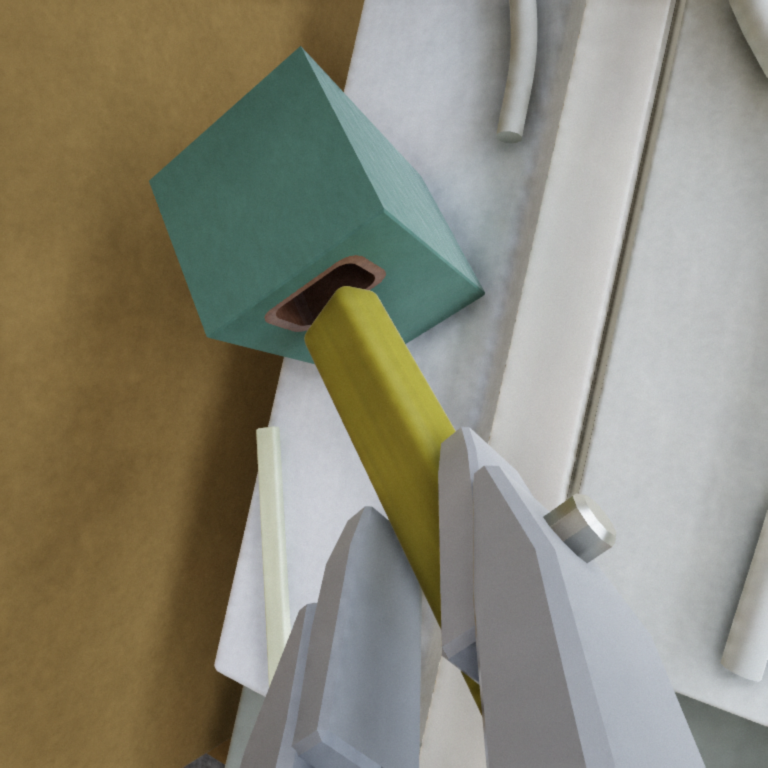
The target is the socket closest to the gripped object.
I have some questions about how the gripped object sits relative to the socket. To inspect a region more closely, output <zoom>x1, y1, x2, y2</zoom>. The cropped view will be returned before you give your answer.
<zoom>170, 200, 520, 550</zoom>
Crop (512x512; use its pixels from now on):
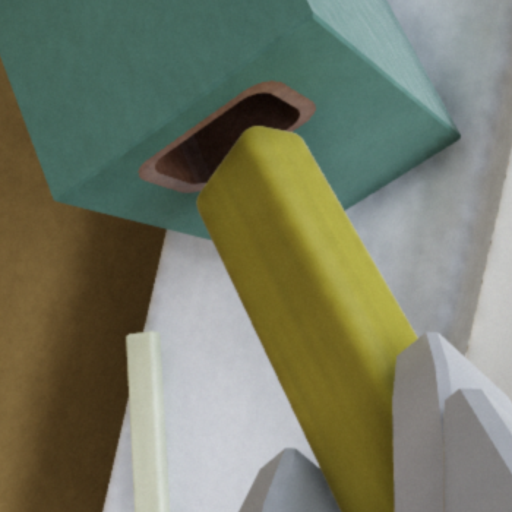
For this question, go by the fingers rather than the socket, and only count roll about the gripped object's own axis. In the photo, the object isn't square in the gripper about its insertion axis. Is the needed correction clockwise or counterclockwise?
Clockwise
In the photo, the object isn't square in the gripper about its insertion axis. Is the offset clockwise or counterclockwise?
Counterclockwise
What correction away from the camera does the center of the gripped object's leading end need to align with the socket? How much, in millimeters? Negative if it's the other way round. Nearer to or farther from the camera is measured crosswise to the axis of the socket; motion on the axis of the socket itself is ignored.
0.2
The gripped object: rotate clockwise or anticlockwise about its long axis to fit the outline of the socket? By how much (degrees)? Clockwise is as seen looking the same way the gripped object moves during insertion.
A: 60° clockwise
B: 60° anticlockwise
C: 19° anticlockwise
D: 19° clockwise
D
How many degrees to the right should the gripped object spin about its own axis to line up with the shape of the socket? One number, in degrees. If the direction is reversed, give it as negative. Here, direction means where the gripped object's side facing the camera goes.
19
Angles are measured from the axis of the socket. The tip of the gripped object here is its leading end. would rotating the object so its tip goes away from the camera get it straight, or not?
no
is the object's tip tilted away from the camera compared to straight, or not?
yes
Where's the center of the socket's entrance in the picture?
(228, 141)
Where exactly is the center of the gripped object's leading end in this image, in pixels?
(244, 163)
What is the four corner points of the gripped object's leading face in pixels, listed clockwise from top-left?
(246, 116), (301, 128), (241, 205), (187, 198)
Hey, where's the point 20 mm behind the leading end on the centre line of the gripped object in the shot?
(294, 260)
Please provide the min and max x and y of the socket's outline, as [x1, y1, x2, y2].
[145, 86, 307, 187]
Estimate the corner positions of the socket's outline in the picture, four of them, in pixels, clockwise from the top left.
(145, 168), (260, 86), (307, 115), (201, 187)
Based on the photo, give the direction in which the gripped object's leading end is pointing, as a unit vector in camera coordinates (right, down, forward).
[-0.41, -0.78, 0.48]
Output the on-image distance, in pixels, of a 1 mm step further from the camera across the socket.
2.9
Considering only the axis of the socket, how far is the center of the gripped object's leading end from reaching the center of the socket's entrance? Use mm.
4.8 mm
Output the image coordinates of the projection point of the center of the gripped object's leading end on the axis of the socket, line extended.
(239, 166)
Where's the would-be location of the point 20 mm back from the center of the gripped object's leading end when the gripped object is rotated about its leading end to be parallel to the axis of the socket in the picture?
(293, 272)
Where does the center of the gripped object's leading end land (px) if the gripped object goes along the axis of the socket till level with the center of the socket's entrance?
(232, 138)
